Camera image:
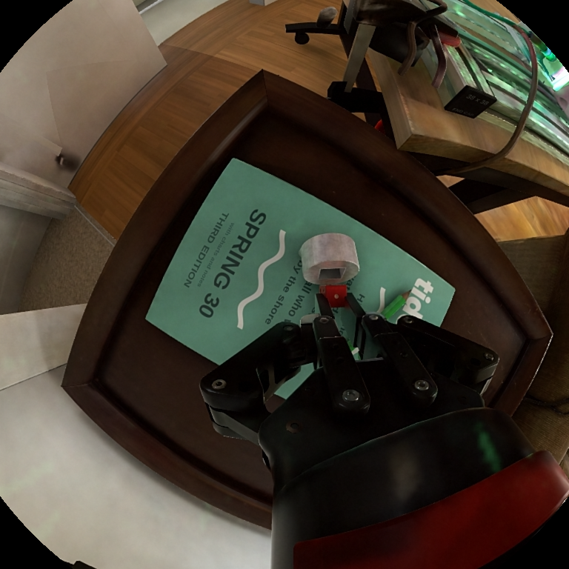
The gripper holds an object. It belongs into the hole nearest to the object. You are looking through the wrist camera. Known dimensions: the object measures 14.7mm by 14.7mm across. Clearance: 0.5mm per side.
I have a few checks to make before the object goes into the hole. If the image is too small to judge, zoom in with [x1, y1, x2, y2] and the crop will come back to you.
[280, 240, 380, 340]
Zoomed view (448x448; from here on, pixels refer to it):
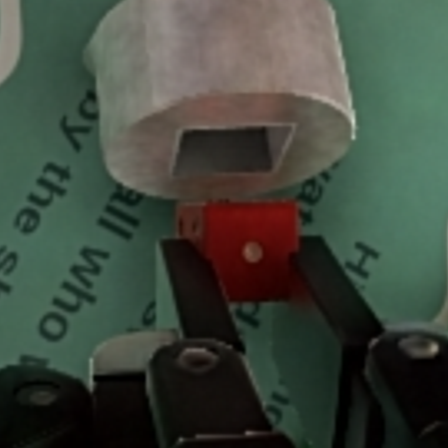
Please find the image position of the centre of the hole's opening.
[230, 151]
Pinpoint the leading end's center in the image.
[234, 202]
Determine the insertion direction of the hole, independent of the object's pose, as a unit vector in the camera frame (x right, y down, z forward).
[-0.04, -0.92, 0.39]
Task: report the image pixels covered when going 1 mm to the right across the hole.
6.8
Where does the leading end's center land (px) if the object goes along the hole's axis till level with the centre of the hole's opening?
[231, 175]
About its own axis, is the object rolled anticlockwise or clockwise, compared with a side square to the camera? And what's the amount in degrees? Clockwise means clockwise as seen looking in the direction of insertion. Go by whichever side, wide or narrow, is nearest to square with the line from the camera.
clockwise, 20°
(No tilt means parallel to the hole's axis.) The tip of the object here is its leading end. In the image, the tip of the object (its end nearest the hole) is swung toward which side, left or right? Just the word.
right
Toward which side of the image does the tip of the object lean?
Right
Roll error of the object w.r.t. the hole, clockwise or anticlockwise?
clockwise
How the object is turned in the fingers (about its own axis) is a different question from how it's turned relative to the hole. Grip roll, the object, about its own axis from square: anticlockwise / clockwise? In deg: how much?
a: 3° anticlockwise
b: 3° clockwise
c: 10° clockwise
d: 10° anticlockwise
c
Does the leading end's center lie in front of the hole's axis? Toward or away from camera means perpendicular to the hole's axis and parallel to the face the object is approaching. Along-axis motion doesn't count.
no
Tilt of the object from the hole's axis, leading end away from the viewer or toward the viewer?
toward
